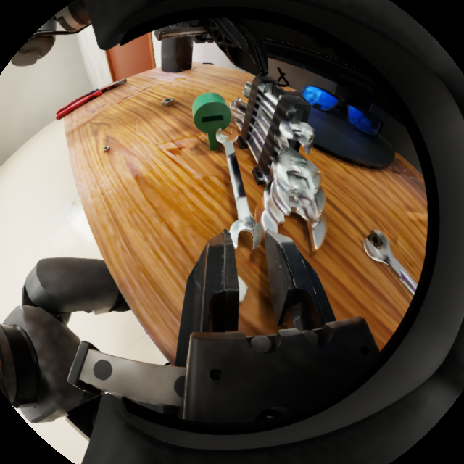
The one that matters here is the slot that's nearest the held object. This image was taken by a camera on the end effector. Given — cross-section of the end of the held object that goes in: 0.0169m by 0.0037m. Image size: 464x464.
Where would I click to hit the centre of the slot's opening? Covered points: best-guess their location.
(213, 118)
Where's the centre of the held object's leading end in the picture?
(225, 129)
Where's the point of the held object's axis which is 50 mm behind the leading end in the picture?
(235, 176)
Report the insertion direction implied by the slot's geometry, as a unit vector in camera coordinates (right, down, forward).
[-0.22, -0.86, 0.47]
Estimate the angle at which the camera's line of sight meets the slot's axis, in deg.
28°
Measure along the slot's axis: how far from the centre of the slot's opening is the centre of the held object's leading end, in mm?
12.2 mm
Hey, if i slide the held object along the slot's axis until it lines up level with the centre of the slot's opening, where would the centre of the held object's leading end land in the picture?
(222, 122)
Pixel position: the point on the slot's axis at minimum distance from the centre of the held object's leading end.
(215, 125)
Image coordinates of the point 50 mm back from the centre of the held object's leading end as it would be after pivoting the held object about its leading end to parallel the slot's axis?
(241, 168)
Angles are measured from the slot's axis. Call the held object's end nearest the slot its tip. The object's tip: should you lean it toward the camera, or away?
away
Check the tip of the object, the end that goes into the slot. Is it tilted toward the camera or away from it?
Toward the camera
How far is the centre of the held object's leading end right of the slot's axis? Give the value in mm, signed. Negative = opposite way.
6.7
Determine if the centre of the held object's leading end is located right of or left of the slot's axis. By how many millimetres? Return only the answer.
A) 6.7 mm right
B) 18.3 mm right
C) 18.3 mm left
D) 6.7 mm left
A
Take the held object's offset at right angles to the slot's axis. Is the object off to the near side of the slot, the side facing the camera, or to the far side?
far
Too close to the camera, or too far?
Too far.
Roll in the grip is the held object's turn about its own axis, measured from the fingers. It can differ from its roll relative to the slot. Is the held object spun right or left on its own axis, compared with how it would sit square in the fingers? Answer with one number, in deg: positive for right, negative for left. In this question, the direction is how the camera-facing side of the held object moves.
-1
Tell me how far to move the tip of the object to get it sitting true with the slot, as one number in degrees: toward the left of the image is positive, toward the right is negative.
6°
